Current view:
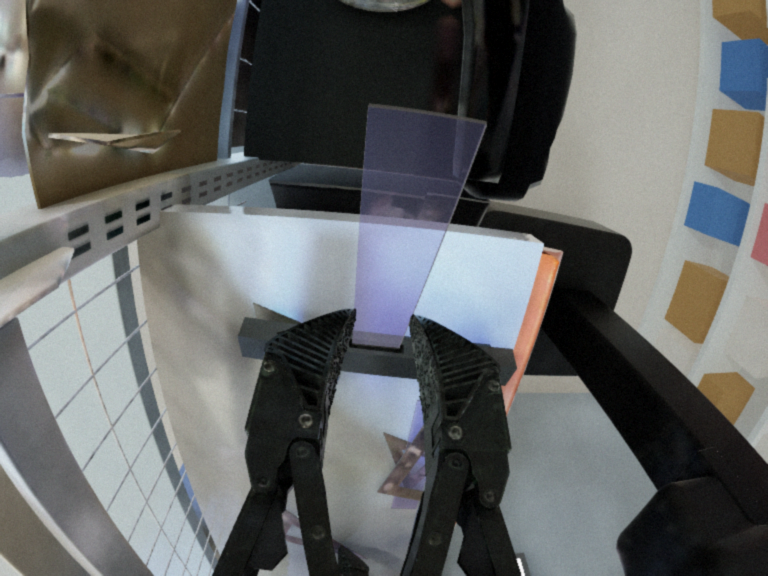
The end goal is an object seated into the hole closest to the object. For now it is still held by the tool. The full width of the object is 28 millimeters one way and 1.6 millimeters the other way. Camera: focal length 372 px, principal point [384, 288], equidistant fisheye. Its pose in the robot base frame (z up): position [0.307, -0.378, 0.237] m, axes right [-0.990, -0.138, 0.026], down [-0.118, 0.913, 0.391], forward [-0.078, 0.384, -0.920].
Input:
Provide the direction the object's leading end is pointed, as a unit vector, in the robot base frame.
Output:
[-0.03, 0.78, -0.63]
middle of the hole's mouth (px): [376, 346]
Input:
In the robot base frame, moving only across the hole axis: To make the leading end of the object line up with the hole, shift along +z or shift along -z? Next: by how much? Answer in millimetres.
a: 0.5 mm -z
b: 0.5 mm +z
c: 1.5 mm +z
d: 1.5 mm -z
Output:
d
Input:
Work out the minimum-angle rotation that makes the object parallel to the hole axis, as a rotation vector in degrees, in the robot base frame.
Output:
[19, -1, -2]
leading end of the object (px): [375, 345]
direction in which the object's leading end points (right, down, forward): [-0.10, 0.47, 0.88]
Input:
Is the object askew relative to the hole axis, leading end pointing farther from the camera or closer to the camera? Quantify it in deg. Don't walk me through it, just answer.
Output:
19.1 deg farther
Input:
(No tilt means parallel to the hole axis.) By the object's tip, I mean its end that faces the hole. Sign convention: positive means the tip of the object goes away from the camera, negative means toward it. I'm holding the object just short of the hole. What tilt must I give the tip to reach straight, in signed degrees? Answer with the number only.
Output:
-19.1
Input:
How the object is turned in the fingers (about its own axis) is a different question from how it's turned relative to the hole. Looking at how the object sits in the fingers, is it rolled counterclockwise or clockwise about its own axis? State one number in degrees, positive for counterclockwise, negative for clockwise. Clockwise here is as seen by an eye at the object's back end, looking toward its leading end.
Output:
-0.1
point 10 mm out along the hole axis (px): [378, 335]
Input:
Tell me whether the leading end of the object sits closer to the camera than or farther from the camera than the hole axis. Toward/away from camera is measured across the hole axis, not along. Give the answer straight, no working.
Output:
closer
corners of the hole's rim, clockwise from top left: [349, 338], [403, 344], [403, 353], [348, 347]
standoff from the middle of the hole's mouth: 2.4 mm
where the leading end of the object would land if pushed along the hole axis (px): [375, 348]
